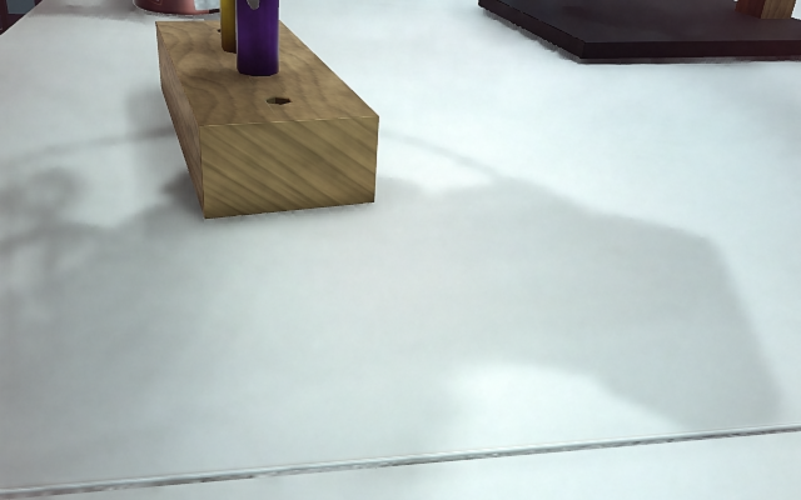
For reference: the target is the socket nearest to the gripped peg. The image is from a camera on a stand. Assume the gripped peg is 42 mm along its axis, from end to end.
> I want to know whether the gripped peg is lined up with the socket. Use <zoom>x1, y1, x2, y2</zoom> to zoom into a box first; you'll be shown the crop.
<zoom>220, 0, 370, 150</zoom>
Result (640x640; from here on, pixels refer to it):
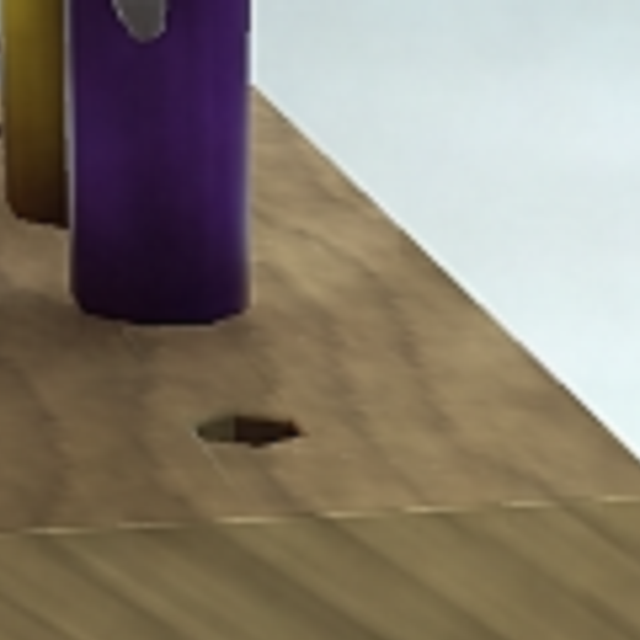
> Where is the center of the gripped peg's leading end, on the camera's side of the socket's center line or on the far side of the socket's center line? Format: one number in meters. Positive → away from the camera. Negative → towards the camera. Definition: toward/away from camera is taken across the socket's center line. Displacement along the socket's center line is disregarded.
0.0046
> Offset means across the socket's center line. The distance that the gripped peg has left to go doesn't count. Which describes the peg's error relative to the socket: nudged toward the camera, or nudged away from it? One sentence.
It's nudged away from the camera.
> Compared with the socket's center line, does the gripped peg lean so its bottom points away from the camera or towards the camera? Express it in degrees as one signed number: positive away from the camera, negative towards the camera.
5
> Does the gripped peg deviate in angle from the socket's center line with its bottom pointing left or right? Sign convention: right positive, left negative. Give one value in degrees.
9
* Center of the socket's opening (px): [247, 426]
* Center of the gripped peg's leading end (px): [147, 37]
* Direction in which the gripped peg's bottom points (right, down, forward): [0.08, 0.82, 0.56]
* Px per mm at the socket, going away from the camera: 5.1
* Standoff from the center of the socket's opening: 0.0216 m
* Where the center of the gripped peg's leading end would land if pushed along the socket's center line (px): [157, 402]
